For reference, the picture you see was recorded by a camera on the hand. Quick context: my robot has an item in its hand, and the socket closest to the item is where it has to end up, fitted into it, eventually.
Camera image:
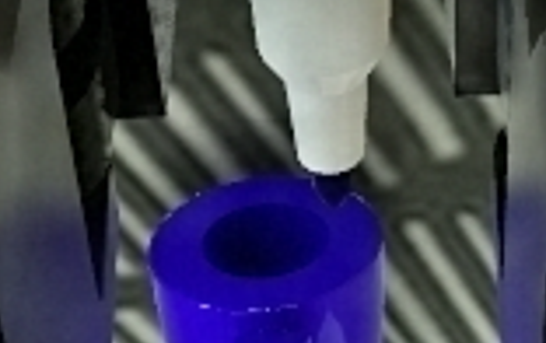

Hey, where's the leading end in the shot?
(334, 206)

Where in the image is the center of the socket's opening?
(265, 241)

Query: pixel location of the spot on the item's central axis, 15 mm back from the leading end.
(327, 100)

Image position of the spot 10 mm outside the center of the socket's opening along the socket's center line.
(258, 174)

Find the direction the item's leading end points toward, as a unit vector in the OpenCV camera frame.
[0.00, 0.73, 0.68]

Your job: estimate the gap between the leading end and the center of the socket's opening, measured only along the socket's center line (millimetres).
5.0

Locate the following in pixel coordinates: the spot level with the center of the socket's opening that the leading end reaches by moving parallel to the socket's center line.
(336, 239)

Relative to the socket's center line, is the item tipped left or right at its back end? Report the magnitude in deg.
0 degrees

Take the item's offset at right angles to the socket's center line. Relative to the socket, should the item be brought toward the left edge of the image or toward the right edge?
It should be brought toward the left edge.

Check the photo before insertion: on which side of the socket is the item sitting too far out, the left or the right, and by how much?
The right, 6.8 mm
